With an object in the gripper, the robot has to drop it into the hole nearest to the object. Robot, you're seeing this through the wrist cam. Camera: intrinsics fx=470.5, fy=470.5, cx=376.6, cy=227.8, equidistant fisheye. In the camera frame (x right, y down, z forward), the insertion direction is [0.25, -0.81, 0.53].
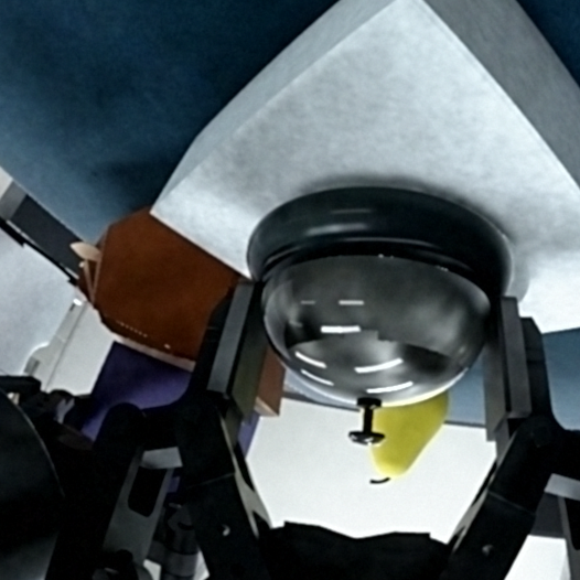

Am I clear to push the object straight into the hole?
Not yet. Swing the object's rear end 10° to the left and 2° further from the camera, pivoting on its leading end. Shift the object 8 mm to the right and 10 mm further from the camera. Then guide it straight in.
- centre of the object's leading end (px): (379, 270)
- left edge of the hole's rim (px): (286, 236)
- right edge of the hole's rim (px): (521, 301)
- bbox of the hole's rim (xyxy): [286, 188, 529, 323]
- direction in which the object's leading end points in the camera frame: [0.07, -0.82, 0.57]
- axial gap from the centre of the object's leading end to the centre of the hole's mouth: 8 mm
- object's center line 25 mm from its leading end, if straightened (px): (357, 344)
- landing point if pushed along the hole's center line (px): (385, 248)
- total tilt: 11°
